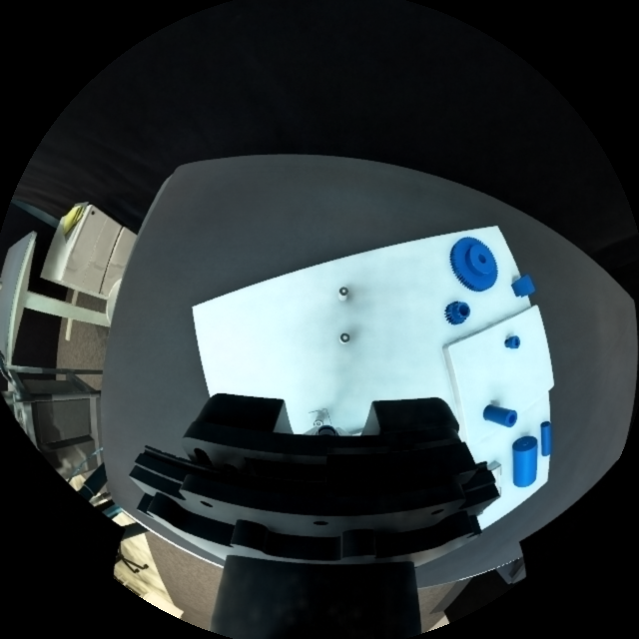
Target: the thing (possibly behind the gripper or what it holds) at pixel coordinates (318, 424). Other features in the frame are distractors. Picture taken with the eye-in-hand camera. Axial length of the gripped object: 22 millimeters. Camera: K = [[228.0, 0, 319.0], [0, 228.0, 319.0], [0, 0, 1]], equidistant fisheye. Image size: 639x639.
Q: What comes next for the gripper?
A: Swing the gripped object's back end 8° toward the camera, pivoting on its leading end. Move the gripped object 7 mm left. Then slide it straight on.

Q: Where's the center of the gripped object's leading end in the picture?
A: (326, 433)

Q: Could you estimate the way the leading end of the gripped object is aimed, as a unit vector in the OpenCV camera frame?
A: [0.06, 0.02, 1.00]

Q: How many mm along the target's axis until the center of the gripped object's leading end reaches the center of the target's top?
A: Hard to tell from this far: about 11 to 32 mm. A closer look would help.

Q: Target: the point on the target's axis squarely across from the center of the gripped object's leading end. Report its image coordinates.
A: (316, 432)

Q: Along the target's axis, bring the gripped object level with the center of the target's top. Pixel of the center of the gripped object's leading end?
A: (327, 425)
